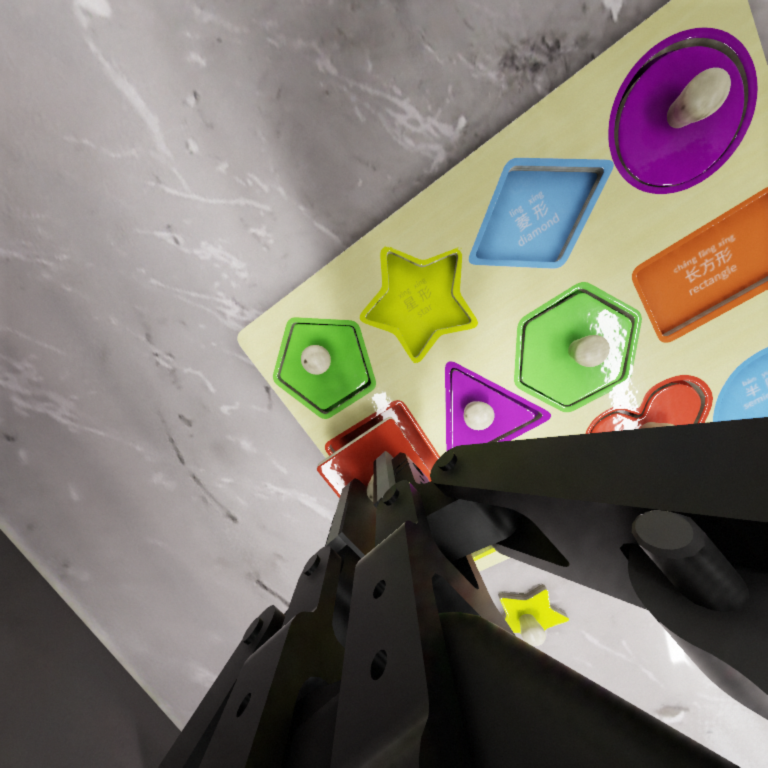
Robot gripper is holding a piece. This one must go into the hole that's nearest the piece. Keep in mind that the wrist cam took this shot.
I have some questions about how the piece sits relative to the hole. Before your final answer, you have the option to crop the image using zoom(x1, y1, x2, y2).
zoom(260, 330, 500, 570)
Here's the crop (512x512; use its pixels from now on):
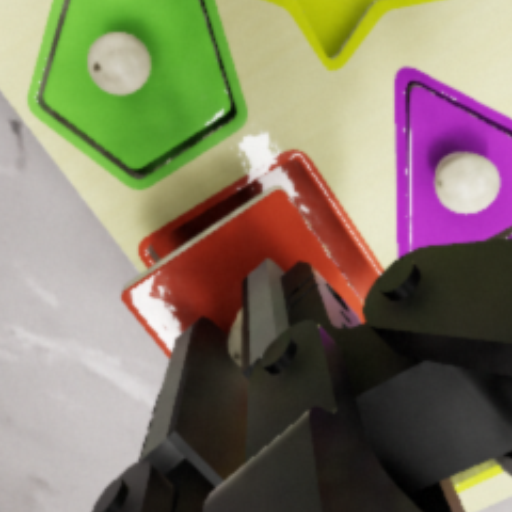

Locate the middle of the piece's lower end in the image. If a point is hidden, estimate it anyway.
(252, 304)

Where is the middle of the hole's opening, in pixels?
(268, 275)

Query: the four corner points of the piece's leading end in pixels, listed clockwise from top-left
(118, 287), (279, 180), (375, 320), (226, 419)

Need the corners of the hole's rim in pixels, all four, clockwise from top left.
(142, 248), (296, 154), (395, 303), (244, 383)

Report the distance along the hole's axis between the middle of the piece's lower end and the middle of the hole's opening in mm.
11.0 mm

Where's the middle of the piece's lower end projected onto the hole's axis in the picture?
(266, 301)

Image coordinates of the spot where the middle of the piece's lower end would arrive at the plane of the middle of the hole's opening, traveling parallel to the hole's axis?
(255, 278)

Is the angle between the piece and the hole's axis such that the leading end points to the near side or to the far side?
Far side

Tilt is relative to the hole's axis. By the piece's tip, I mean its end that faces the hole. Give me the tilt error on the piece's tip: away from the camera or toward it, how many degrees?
Away from the camera, 3°

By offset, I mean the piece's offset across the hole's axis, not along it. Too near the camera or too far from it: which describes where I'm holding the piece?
Too far from it.

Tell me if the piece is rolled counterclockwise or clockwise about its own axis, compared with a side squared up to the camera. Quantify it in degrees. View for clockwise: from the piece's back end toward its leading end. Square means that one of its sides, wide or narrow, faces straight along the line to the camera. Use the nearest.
Counterclockwise, 25°

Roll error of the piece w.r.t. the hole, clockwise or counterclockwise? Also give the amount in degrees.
0°

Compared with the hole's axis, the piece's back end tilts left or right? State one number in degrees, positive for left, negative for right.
-9

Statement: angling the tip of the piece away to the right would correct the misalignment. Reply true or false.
true
